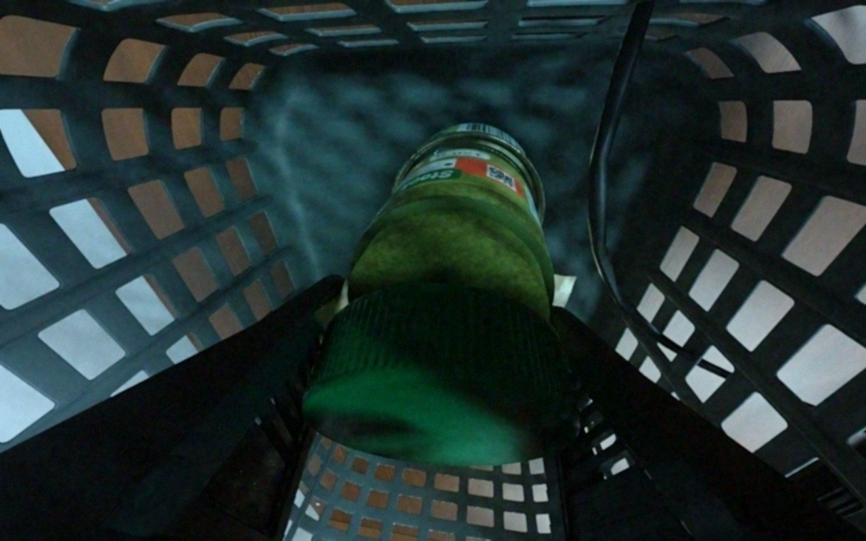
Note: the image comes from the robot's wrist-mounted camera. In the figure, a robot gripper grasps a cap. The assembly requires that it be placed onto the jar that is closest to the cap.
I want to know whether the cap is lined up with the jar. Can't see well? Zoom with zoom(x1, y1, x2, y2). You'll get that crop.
zoom(300, 140, 660, 500)
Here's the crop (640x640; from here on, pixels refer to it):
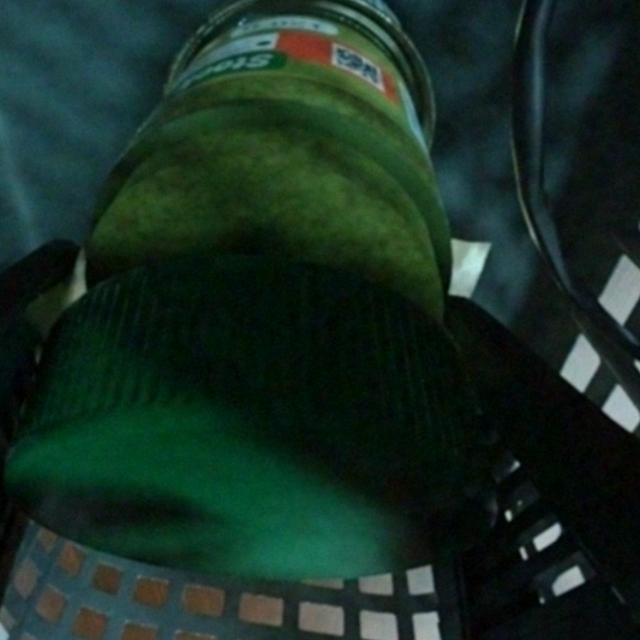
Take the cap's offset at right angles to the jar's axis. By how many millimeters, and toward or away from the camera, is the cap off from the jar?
9.4 mm away from the camera.
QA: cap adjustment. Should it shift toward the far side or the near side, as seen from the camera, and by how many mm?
Near side, 9.4 mm
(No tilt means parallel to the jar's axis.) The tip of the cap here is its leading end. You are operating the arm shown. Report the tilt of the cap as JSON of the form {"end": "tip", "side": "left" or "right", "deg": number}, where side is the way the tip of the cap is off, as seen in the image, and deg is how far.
{"end": "tip", "side": "left", "deg": 6}
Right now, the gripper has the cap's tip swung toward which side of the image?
Left
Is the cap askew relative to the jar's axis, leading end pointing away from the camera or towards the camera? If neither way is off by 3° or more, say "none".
towards
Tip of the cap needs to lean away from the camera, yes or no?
Yes
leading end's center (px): (250, 389)
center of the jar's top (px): (254, 317)
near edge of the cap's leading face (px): (278, 255)
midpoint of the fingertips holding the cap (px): (257, 286)
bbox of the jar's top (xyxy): [81, 154, 444, 426]
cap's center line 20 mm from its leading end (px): (243, 524)
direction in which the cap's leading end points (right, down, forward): [0.07, -0.71, 0.70]
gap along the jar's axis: 7.0 mm
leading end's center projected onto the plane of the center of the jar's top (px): (255, 356)
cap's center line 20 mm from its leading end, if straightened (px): (230, 512)
